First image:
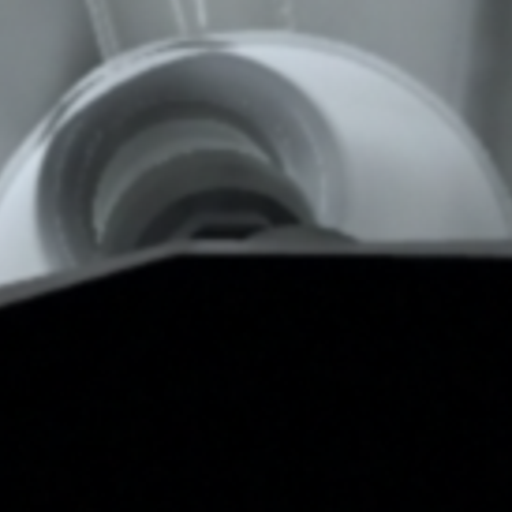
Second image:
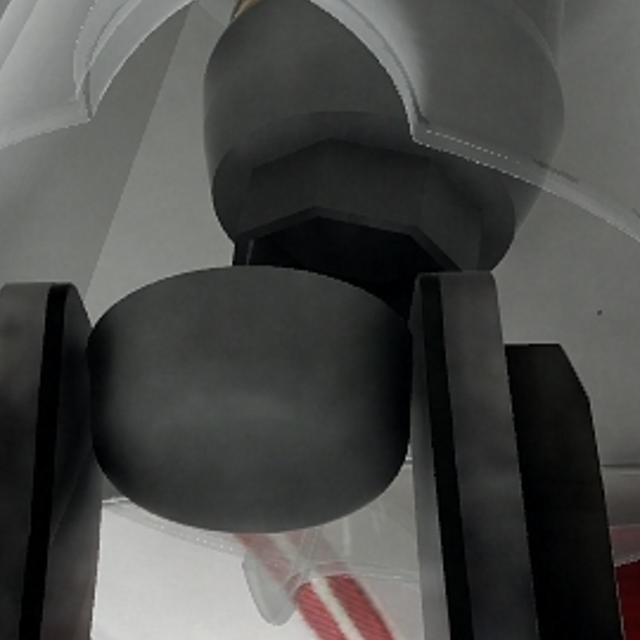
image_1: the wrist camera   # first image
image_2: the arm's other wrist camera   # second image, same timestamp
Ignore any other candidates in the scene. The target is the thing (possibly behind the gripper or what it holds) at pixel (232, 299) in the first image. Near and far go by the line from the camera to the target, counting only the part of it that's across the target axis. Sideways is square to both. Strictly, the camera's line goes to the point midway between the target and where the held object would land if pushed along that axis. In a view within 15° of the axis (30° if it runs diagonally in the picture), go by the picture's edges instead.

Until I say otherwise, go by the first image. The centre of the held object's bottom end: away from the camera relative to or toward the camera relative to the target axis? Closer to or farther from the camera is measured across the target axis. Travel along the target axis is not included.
Away
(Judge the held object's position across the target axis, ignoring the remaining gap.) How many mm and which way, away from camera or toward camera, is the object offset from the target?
4.6 mm away from the camera.
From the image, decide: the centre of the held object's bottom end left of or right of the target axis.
Right
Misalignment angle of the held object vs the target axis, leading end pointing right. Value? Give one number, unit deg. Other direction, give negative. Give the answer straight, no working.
10
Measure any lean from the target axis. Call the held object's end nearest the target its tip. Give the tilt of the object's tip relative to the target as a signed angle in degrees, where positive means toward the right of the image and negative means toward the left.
+10°
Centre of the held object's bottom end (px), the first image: (298, 329)
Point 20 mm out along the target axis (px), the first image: (255, 346)
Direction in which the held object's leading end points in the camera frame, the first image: [0.04, -0.10, 0.99]
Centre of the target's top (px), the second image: (346, 286)
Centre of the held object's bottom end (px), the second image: (249, 364)
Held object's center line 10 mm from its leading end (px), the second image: (249, 457)
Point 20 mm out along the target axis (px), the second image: (313, 464)
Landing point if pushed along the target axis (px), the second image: (272, 266)
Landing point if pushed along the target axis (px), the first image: (282, 304)
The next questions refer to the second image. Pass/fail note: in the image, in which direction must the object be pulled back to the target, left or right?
Right
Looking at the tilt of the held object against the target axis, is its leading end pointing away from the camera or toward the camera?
Away
